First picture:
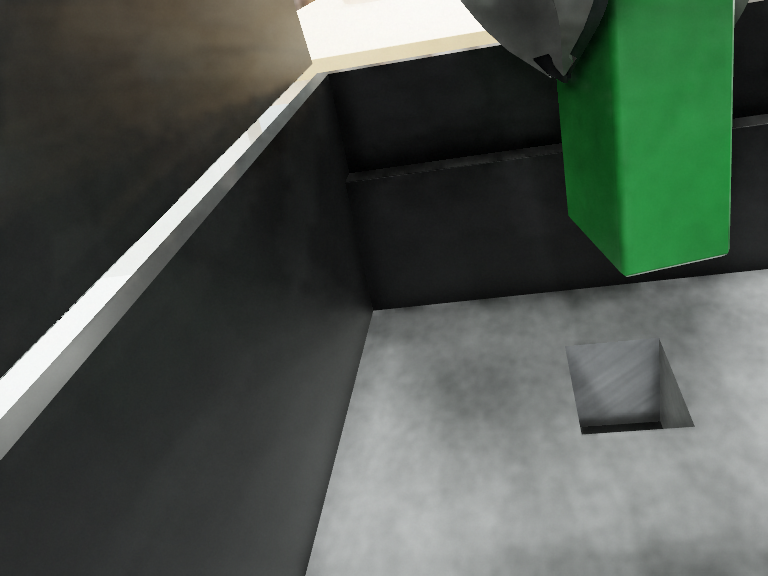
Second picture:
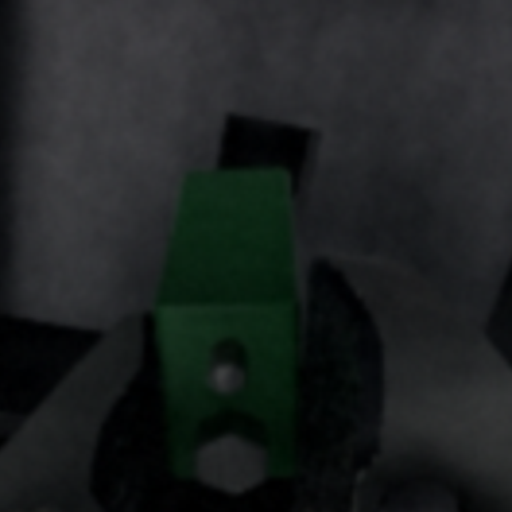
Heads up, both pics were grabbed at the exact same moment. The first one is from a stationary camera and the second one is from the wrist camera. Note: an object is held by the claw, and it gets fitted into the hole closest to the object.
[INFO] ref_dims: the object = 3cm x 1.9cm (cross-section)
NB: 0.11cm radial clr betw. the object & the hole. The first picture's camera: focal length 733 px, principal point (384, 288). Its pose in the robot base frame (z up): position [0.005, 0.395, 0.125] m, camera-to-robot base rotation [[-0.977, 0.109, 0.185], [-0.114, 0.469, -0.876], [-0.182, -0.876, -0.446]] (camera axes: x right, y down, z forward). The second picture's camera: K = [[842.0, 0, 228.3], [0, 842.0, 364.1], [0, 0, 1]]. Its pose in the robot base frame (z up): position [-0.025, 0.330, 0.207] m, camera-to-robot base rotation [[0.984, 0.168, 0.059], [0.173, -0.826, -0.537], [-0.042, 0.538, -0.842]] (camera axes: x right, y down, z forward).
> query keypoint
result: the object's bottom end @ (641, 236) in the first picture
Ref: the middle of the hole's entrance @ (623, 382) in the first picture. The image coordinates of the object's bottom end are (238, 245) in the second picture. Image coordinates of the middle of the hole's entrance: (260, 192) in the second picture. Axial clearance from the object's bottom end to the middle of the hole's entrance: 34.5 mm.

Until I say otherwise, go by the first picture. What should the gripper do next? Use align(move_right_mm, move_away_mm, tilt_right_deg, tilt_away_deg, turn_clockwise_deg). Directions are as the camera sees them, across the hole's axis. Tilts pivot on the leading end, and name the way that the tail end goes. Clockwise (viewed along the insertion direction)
align(-4.5, 1.4, 1, 0, 12)
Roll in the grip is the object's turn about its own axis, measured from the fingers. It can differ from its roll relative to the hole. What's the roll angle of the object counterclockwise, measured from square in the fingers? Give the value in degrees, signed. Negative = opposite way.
2
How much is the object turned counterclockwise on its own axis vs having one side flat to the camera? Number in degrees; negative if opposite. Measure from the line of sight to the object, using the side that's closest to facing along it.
22
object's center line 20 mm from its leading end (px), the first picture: (637, 132)
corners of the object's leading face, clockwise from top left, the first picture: (566, 219), (657, 199), (733, 257), (623, 281)
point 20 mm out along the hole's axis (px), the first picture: (619, 300)
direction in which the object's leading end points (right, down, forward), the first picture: [0.19, 0.87, 0.45]
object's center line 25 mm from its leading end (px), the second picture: (235, 310)
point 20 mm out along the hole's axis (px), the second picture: (259, 228)
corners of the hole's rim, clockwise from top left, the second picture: (225, 111), (323, 130), (291, 265), (201, 248)
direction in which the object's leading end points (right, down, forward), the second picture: [0.03, -0.54, 0.84]
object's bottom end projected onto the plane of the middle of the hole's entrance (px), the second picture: (243, 179)
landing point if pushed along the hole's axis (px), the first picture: (646, 386)
